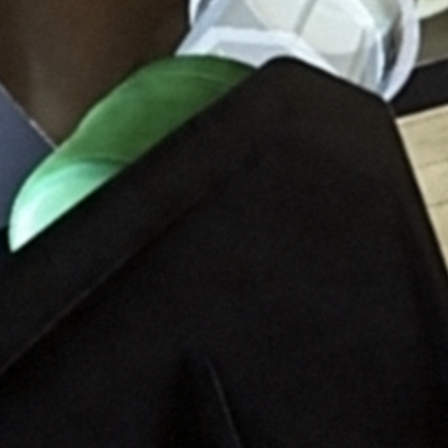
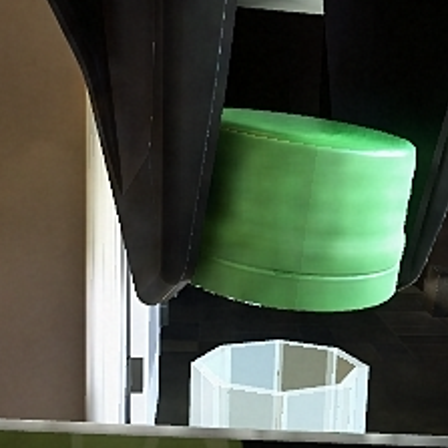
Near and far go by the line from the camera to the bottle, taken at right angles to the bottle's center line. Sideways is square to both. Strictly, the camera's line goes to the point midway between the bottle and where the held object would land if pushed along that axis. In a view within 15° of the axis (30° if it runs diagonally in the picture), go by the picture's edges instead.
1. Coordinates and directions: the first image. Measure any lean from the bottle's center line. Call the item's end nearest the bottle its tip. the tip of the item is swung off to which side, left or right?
right
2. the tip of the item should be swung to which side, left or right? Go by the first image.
left
